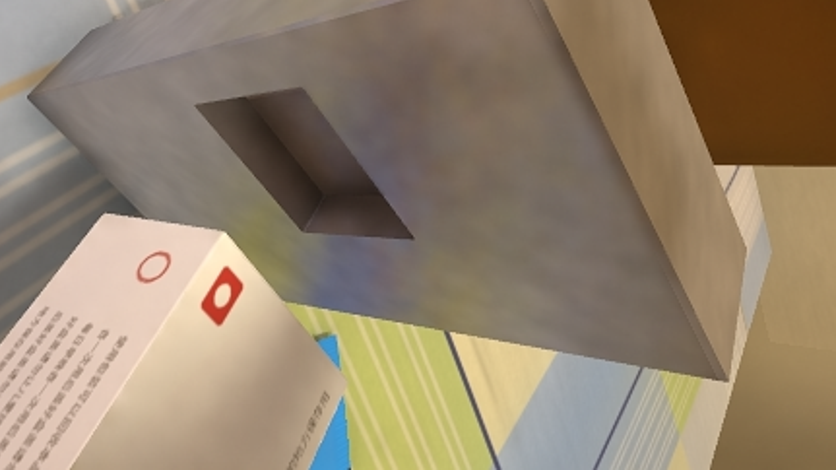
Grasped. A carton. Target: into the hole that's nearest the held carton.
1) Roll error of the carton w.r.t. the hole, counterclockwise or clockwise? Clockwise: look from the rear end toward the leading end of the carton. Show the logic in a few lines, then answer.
Across its leading end, its midline runs from (158, 219) to (283, 359)
Matched to the hole, that would run from (150, 218) to (291, 361)
So it's rolled about 6° clockwise
So: clockwise

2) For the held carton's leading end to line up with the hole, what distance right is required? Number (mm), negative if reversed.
-0.1

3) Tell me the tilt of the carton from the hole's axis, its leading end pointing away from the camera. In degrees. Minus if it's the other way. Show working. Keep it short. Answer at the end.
If it were straight, the carton would be seen about 73° from end-on
It's seen about 73° from end-on
Its rear end leans 73 - 73 = 0°
So: 0

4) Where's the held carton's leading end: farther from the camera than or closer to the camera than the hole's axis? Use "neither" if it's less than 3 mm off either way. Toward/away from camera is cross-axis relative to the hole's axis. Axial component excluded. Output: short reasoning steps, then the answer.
Leading end at (226, 295), hole at (302, 171)
Gap along the axis ≈ 27.9 mm
Pushed straight in, it lands at (310, 158)
Its miss has a component of 14.7 px closer to the camera
Scale that way ≈ 2.83 px/mm
Offset = 14.7 / 2.83 = 5.2 mm
So: closer
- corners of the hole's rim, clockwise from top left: (193, 104), (302, 86), (416, 240), (302, 232)
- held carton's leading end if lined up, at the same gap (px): (221, 303)
